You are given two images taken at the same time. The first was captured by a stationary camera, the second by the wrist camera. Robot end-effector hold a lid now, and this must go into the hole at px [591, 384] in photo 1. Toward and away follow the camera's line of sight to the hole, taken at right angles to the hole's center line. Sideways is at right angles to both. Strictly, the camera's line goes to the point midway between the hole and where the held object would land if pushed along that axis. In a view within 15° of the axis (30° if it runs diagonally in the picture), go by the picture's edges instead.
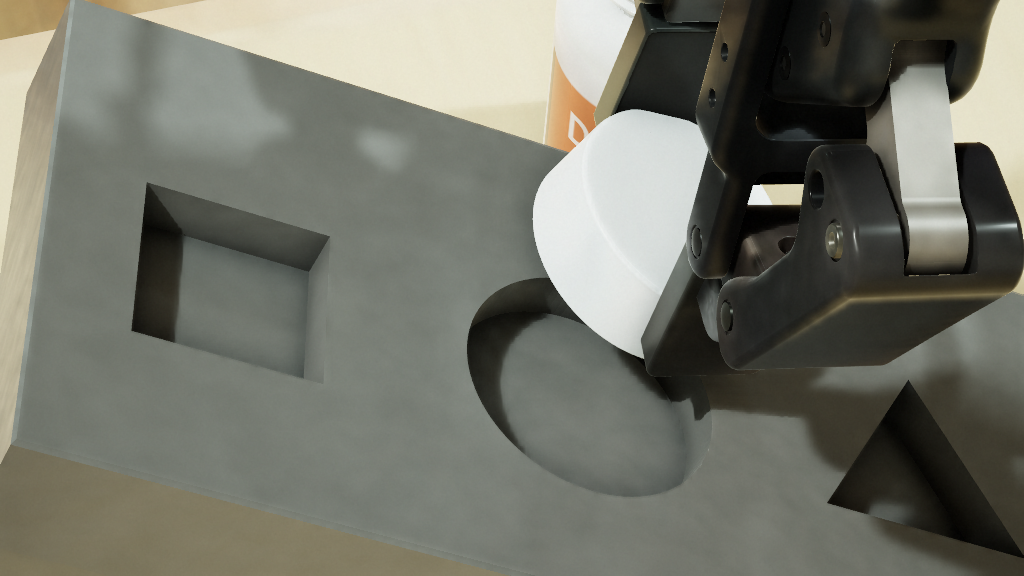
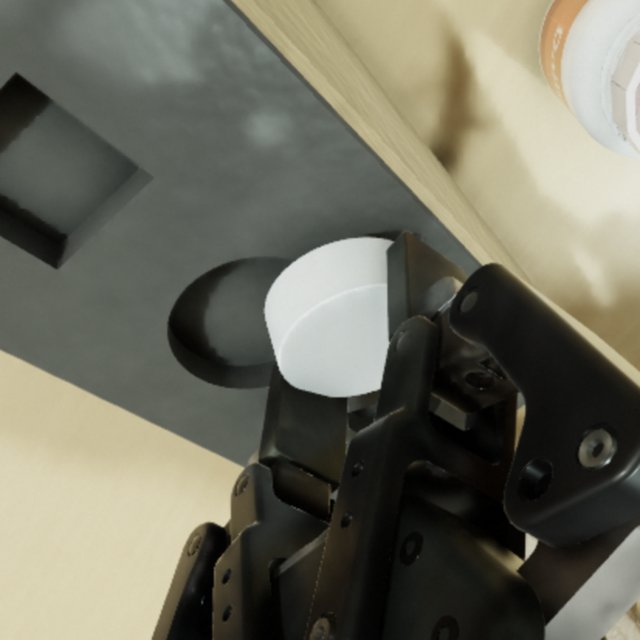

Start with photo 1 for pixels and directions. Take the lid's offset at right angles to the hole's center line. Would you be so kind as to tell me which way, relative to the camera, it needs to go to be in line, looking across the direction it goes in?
Toward the camera

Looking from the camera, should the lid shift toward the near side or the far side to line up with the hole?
Near side

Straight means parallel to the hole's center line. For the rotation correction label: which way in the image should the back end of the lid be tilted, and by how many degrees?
Left, 9°

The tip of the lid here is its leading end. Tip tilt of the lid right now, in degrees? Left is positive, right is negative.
+9°

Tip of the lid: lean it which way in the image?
Right
